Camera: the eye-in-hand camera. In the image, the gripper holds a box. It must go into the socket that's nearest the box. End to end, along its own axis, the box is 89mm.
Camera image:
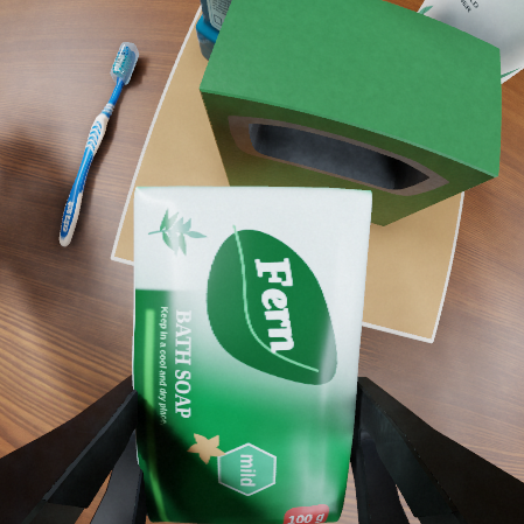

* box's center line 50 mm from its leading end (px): [251, 387]
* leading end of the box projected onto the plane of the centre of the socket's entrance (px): [273, 116]
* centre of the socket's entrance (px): [337, 159]
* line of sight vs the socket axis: 69°
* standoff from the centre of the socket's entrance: 21 mm

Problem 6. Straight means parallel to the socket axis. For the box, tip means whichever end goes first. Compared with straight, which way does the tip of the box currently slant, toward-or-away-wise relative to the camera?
Toward the camera

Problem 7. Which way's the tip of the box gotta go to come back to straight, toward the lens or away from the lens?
Away

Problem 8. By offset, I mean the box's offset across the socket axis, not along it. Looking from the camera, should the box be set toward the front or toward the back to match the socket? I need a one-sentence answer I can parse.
It should be set toward the back.

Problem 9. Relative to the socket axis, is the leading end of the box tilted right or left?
left

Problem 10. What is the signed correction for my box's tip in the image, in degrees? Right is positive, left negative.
13°
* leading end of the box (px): [254, 190]
